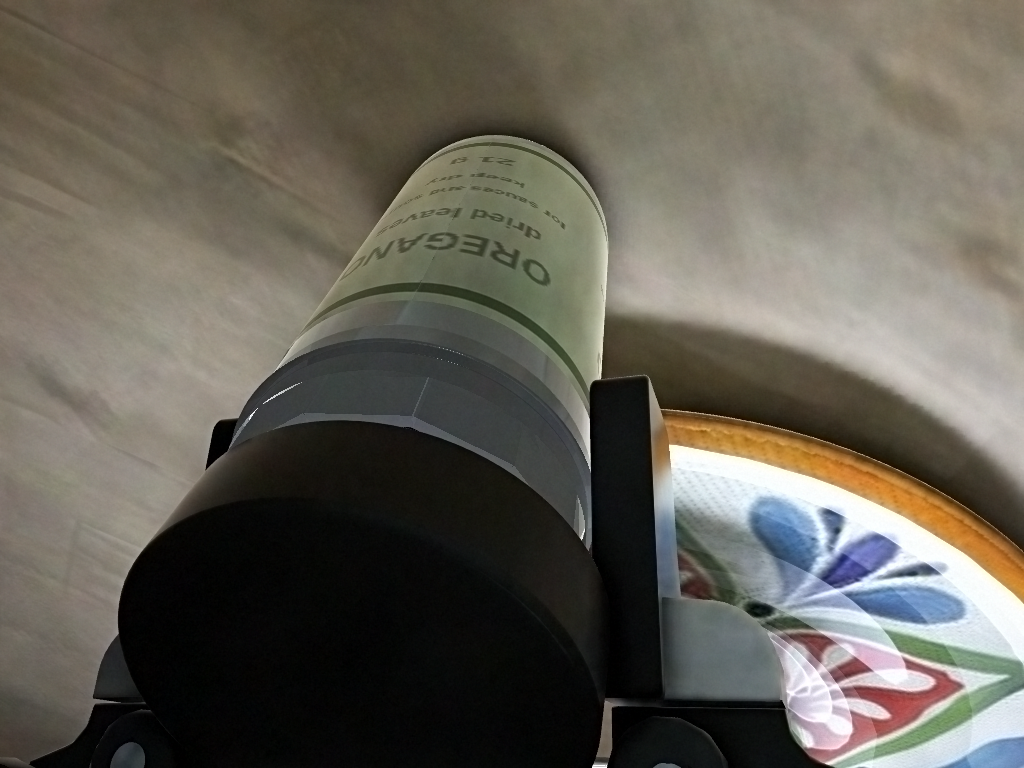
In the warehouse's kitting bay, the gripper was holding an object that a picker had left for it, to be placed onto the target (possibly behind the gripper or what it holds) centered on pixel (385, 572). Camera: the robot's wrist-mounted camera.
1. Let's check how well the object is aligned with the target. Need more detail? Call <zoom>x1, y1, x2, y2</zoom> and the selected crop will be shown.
<zoom>80, 148, 700, 768</zoom>
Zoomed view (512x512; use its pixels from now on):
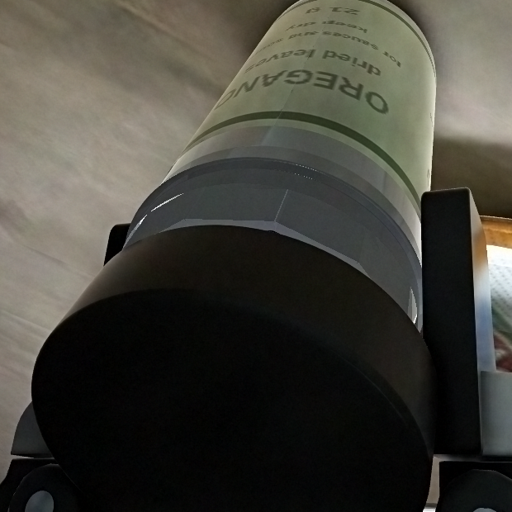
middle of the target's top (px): x=251, y=350
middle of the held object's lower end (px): x=255, y=375
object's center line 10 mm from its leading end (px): x=231, y=433
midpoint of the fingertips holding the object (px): x=302, y=215
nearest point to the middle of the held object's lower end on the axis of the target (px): x=247, y=363
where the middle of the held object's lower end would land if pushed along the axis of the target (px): x=260, y=362
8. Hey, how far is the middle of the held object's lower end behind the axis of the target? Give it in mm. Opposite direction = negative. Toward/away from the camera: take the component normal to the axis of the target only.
+1.8
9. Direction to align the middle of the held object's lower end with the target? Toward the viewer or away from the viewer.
toward
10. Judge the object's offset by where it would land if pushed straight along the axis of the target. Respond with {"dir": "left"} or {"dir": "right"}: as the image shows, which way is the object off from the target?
{"dir": "right"}
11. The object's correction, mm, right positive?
-1.7 mm
